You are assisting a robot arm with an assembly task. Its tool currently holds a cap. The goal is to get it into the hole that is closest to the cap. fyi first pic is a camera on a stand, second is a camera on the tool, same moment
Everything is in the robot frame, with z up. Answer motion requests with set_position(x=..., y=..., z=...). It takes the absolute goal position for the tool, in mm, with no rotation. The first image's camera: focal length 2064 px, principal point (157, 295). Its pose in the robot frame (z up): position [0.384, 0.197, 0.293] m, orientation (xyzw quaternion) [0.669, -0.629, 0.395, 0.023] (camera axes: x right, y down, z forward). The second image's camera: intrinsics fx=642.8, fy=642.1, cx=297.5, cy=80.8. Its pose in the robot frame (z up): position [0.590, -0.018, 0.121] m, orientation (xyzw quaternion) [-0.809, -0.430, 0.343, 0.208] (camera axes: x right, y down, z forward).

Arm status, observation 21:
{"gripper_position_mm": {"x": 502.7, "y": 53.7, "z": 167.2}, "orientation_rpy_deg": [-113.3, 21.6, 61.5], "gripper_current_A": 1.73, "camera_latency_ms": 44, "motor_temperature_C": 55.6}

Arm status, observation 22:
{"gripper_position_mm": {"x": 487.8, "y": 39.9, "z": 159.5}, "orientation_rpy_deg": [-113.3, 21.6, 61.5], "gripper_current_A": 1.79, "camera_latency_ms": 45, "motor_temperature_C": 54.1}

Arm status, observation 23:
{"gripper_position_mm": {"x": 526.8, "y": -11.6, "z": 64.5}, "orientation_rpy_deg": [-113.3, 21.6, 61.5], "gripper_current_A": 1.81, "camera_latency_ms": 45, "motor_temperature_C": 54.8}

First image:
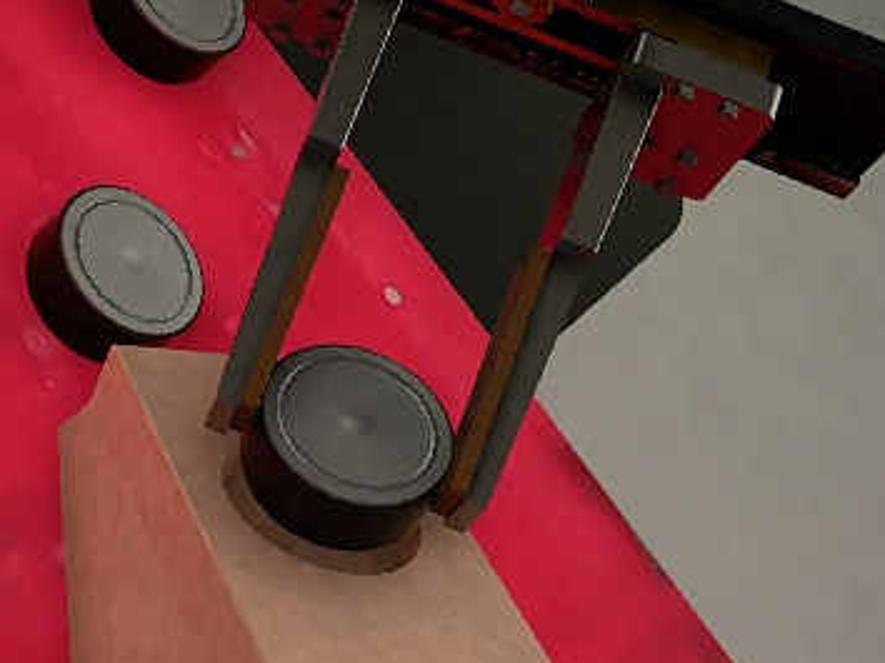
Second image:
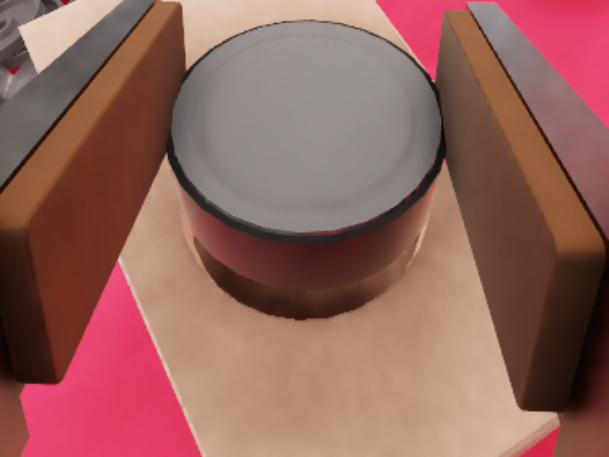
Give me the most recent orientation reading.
[-113.3, 21.6, 61.5]

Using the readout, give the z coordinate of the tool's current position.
64.5 mm

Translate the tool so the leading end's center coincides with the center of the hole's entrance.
set_position(x=523.7, y=-12.9, z=59.0)
